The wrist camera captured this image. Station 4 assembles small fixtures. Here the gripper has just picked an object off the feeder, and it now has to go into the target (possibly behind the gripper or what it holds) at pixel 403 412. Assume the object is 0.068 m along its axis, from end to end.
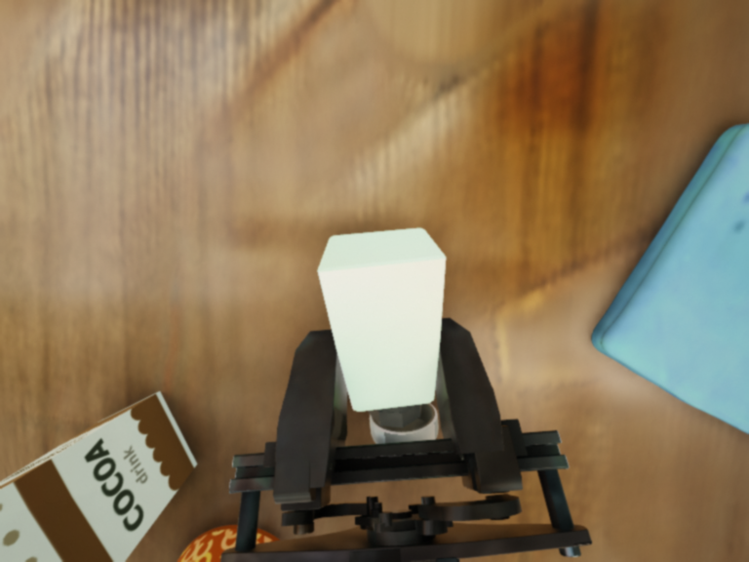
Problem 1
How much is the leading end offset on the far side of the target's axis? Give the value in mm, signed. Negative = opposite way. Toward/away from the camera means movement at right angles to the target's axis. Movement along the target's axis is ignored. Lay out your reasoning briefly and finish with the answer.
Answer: Leading end at (395, 406), target at (403, 412)
Gap along the axis ≈ 3.4 mm
Pushed straight in, it lands at (395, 413)
Its miss has a component of 0.6 px towards the camera
Scale that way ≈ 1.36 px/mm
Offset = 0.6 / 1.36 = 0.4 mm
Answer: -0.4
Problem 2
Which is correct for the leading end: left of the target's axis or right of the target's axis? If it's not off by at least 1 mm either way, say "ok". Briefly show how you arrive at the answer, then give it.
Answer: Leading end at (395, 406), target at (403, 412)
Gap along the axis ≈ 3.4 mm
Pushed straight in, it lands at (395, 413)
Its miss has a component of 7.3 px left
Scale that way ≈ 2.47 px/mm
Offset = 7.3 / 2.47 = 3.0 mm
Answer: left
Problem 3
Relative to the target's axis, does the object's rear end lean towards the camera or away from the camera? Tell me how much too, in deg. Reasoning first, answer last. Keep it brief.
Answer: If it were straight, the object would be seen about 60° from end-on
It's seen about 46° from end-on
Its rear end leans 60 - 46 = 14° towards the camera, so its leading end points away from the camera
Answer: towards, 14°
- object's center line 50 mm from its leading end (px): (386, 294)
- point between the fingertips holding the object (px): (386, 331)
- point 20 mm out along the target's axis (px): (399, 366)
